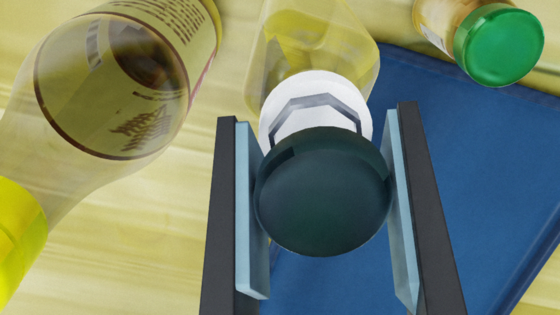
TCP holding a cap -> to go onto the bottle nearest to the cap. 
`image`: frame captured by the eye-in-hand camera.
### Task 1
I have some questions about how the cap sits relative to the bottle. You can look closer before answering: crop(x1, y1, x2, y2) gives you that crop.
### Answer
crop(200, 50, 410, 260)
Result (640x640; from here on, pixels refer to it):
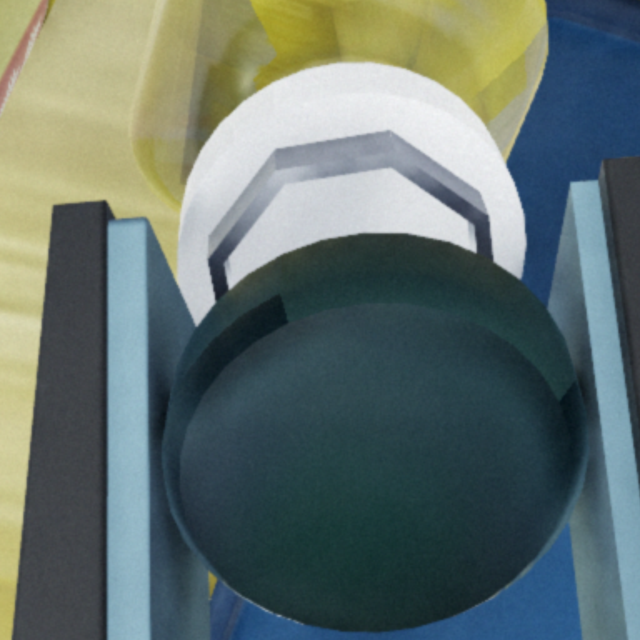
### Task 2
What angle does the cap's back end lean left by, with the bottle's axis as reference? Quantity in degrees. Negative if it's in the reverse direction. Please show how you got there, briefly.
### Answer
Leading end at [371, 416]
10 mm back along its center line: [372, 485]
If it were straight, that would be at [381, 485]
The difference has a component of 8.2 px left
At about 13.8 px/mm, that's 8.2 / 13.8 = 0.6 mm
Its back end leans asin(0.6 / 10) = 3° that way, so its leading end points right
Answer: 3
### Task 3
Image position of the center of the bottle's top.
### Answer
[355, 290]
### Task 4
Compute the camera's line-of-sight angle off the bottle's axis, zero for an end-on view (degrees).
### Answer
26
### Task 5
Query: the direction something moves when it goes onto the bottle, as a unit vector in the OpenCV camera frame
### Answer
[0.01, -0.45, 0.89]
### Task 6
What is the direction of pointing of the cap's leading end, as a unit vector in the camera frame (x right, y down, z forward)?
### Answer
[0.07, -0.45, 0.89]
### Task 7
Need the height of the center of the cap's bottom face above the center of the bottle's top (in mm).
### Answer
19.0
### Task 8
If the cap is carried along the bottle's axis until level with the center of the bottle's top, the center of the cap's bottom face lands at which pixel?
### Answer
[355, 310]
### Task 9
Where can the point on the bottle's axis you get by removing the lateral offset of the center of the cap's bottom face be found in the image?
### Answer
[370, 394]
